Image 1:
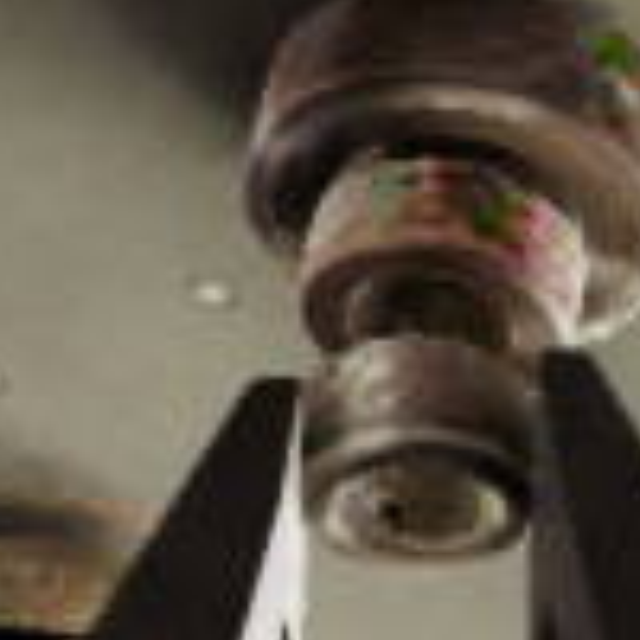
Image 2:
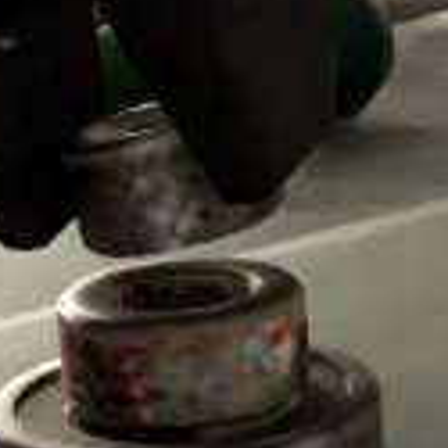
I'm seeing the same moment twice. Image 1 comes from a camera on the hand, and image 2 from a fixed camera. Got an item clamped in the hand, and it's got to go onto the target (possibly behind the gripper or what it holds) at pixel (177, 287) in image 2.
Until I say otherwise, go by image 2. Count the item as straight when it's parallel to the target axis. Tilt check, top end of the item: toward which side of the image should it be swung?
Right
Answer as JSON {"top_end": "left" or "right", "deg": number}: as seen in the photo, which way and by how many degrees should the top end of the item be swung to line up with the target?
{"top_end": "right", "deg": 9}
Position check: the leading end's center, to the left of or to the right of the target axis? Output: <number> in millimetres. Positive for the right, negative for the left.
+1.0
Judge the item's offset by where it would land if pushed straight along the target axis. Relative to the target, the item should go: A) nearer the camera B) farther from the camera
A
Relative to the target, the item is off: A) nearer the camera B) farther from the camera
B
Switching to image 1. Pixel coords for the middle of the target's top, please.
(430,334)
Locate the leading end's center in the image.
(418,402)
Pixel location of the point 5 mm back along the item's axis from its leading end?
(417,464)
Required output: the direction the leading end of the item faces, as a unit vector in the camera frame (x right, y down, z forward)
[0.00, -0.72, 0.70]
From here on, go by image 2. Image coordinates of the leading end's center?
(185,228)
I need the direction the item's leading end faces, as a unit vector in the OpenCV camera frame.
[0.28, 0.95, 0.17]
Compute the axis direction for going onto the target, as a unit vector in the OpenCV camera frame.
[0.13, 0.96, 0.24]
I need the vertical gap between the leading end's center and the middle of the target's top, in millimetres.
4.2
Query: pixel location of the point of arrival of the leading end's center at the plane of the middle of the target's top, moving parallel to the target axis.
(190,280)
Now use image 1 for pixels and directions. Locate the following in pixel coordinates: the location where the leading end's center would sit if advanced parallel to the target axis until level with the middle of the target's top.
(429,350)
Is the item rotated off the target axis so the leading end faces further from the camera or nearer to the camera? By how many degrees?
3 degrees further
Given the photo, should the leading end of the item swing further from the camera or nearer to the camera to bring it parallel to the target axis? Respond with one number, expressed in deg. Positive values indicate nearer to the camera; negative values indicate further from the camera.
+3
